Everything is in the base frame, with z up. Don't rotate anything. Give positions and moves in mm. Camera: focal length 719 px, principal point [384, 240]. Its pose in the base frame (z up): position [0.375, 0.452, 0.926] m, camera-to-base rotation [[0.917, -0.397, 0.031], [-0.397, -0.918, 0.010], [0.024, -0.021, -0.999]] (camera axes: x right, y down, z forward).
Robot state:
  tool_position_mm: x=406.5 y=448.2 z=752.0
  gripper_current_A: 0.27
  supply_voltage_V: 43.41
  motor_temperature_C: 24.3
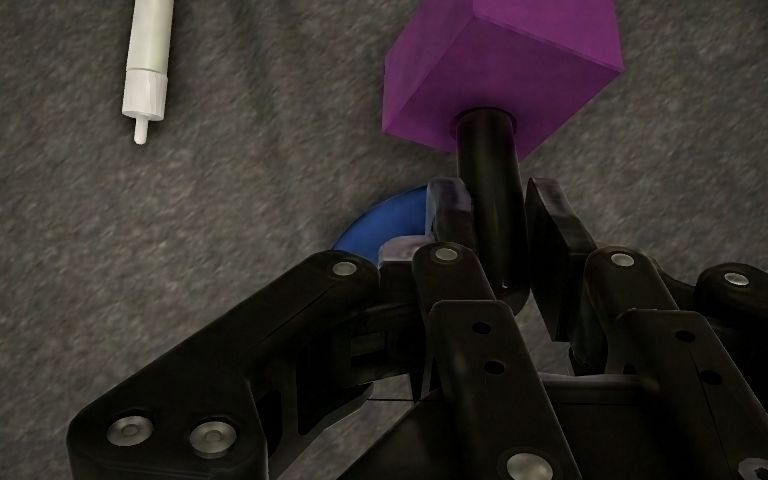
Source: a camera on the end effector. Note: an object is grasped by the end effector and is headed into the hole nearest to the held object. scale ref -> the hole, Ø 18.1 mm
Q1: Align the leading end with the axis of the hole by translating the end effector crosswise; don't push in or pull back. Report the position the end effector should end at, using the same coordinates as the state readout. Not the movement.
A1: x=406.2 y=446.2 z=748.3
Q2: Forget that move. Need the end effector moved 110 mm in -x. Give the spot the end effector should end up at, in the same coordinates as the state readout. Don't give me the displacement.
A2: x=296.5 y=448.2 z=752.0
